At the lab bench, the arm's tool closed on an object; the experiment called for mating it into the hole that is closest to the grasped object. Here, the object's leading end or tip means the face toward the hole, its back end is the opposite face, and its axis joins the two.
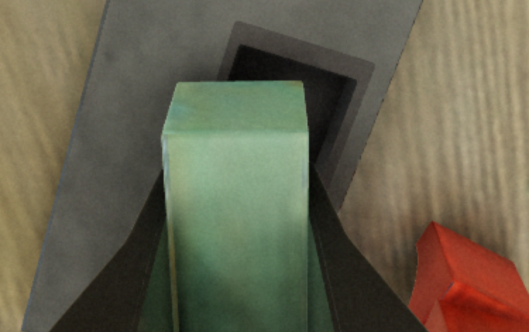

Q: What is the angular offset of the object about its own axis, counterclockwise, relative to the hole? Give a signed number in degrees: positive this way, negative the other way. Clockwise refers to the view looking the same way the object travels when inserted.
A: 18
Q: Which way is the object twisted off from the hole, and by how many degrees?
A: Counterclockwise, 18°
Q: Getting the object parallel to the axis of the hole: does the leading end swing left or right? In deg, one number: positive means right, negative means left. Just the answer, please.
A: 1
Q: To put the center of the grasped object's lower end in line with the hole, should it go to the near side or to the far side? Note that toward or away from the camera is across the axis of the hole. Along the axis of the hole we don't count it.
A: Near side
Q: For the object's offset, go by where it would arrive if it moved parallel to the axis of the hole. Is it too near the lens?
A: No
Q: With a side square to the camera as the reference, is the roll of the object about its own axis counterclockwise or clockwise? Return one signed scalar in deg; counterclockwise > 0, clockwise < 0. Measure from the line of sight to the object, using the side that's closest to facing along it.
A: 5
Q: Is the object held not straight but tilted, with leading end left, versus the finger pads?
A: No
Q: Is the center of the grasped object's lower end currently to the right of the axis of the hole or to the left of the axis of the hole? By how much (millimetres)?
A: Left, 4.3 mm
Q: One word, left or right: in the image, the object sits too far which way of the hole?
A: left
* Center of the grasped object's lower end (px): [242, 194]
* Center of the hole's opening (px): [261, 169]
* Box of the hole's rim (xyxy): [171, 43, 358, 282]
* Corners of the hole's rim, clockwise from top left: [239, 43], [358, 80], [281, 282], [171, 252]
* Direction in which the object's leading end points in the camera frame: [-0.01, -0.33, 0.94]
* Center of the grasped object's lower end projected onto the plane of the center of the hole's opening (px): [244, 177]
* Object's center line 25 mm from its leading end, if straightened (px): [237, 250]
